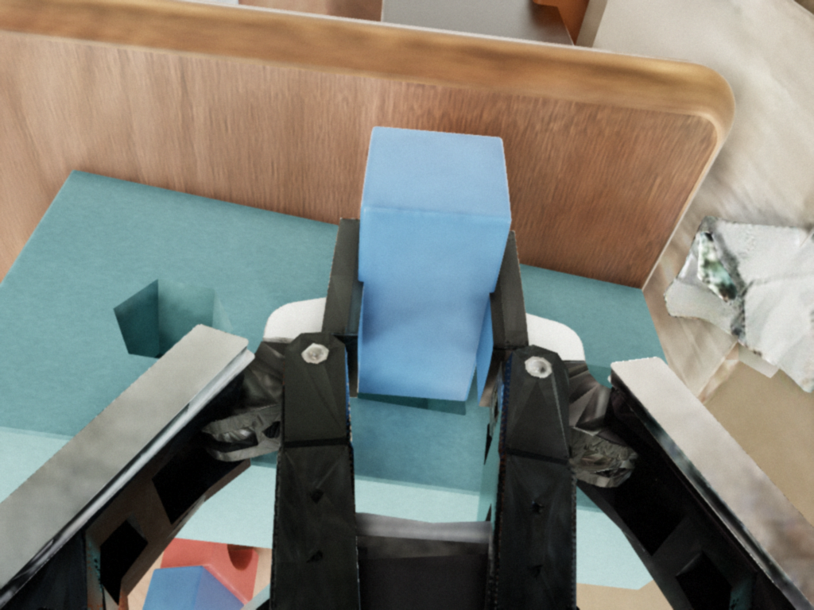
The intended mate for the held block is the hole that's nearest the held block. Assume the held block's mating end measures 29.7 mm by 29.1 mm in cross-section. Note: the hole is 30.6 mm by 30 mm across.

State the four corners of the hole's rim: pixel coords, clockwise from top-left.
(360, 310), (459, 328), (466, 415), (354, 397)
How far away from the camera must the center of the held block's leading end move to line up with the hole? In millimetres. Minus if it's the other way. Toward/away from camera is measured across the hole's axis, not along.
0.2
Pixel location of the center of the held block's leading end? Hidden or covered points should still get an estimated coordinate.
(412, 353)
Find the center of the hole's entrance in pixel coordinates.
(411, 360)
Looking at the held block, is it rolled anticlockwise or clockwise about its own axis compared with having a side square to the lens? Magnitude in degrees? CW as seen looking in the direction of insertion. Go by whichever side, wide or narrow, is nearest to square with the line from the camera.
3° anticlockwise
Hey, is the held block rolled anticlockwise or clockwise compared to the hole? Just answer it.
Clockwise
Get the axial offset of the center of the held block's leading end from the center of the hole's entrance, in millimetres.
3.1
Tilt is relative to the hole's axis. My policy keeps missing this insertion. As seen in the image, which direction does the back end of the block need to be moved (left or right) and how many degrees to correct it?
Right, 10 degrees
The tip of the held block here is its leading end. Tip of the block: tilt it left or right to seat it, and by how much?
Left by 10°
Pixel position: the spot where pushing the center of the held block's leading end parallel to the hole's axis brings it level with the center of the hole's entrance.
(409, 360)
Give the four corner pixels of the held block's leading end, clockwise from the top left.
(364, 309), (465, 318), (466, 402), (354, 393)
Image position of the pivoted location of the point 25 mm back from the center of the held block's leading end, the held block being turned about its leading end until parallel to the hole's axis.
(440, 291)
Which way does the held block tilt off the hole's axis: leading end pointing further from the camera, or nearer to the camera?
Further
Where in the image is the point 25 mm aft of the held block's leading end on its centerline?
(421, 289)
